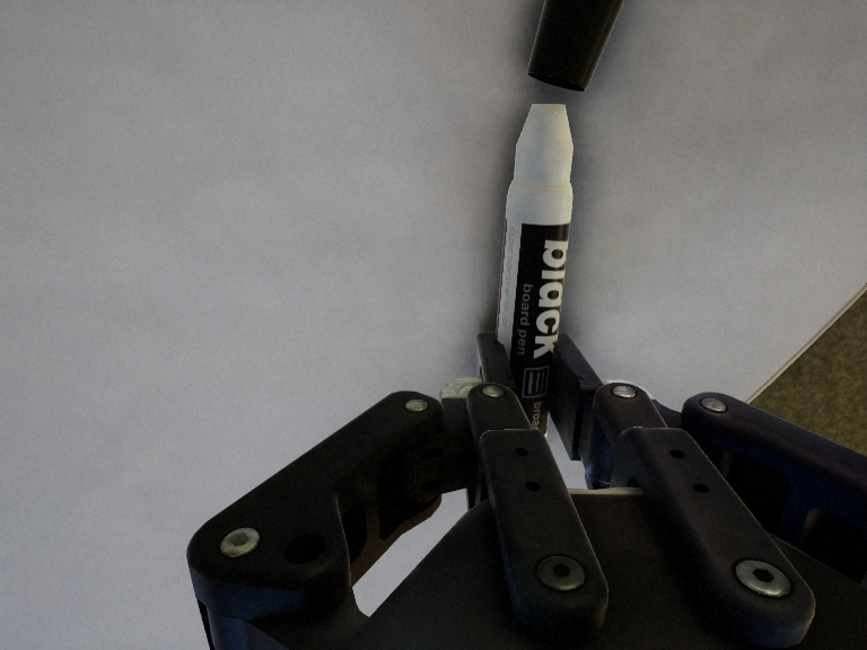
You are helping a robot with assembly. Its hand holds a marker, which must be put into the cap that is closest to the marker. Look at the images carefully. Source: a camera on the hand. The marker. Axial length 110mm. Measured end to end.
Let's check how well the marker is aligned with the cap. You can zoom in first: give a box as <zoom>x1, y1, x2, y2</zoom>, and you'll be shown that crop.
<zoom>380, 50, 640, 310</zoom>
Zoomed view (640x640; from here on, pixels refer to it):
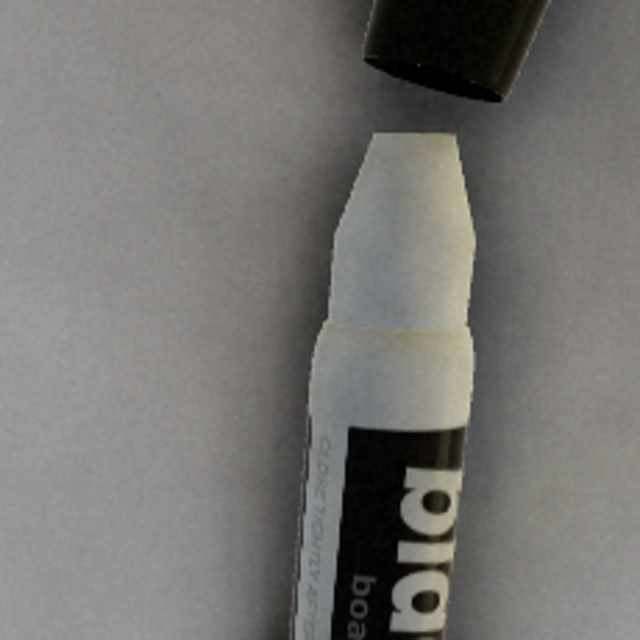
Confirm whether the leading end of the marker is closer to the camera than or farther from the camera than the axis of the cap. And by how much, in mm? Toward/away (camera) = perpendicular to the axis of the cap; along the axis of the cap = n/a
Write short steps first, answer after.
Leading end at (414, 134), cap at (434, 77)
Gap along the axis ≈ 5.5 mm
Pushed straight in, it lands at (433, 77)
Its miss has a component of 0.0 px farther from the camera
Scale that way ≈ 1.37 px/mm
Offset = 0.0 / 1.37 = 0.0 mm
=> 0.0 mm
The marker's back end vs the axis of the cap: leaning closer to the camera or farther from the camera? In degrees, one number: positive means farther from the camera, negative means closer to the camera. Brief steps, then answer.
If it were straight, the marker would be seen about 85° from end-on
It's seen about 88° from end-on
Its back end leans 88 - 85 = 3° farther from the camera, so its leading end points closer to the camera
=> +3
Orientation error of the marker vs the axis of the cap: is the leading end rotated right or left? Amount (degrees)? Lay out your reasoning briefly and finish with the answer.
Leading end at (414, 134)
50 mm back along its center line: (369, 602)
If it were straight, that would be at (261, 587)
The difference has a component of 108.1 px right
At about 8.78 px/mm, that's 108.1 / 8.78 = 12.3 mm
Its back end leans asin(12.3 / 50) = 14° that way, so its leading end points left
=> left, 14°
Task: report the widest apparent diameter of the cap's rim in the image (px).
147 px
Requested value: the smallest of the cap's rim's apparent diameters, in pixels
20 px
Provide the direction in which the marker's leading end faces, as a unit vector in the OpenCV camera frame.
[0.03, -0.93, -0.36]
